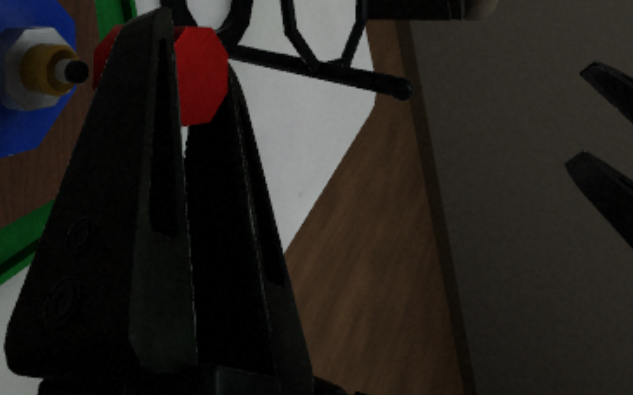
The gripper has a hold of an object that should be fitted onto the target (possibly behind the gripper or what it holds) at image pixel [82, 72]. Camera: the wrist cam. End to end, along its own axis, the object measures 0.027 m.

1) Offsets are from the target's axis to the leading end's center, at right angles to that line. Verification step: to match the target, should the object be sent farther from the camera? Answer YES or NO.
NO
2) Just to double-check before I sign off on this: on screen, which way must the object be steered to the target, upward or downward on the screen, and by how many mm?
Downward, 2.6 mm
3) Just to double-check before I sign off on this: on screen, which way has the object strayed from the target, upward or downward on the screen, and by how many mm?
Upward, 2.6 mm
